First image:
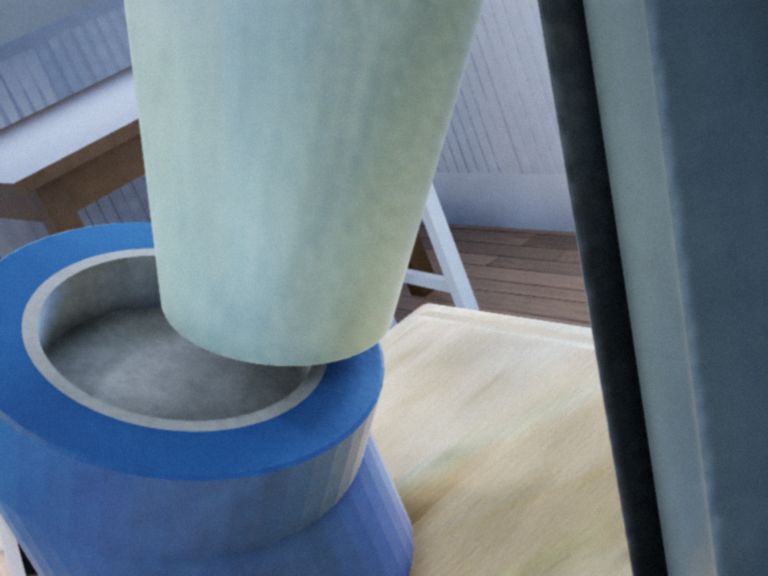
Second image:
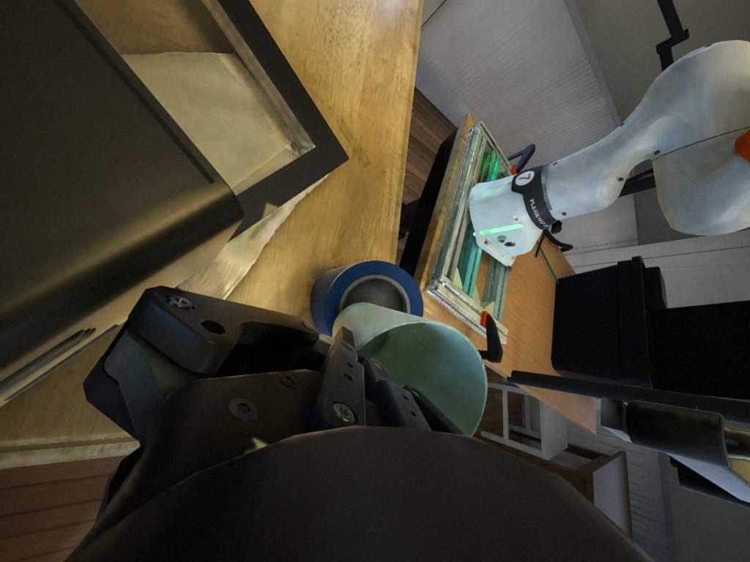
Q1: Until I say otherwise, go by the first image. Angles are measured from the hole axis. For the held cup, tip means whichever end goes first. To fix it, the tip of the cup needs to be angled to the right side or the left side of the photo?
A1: It needs to be angled to the left side.
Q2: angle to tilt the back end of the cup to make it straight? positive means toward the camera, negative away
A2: +6°
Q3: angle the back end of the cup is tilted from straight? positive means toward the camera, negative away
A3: -6°
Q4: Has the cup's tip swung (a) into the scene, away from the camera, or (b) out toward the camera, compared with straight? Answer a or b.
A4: b
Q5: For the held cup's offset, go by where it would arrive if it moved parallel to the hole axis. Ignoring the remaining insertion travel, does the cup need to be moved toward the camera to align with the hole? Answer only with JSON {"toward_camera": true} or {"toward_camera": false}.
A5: {"toward_camera": true}
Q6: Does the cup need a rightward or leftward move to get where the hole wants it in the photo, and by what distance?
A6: Leftward, 22.1 mm
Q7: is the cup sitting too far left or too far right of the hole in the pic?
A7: too far right
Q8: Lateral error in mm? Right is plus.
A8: 22.1 mm
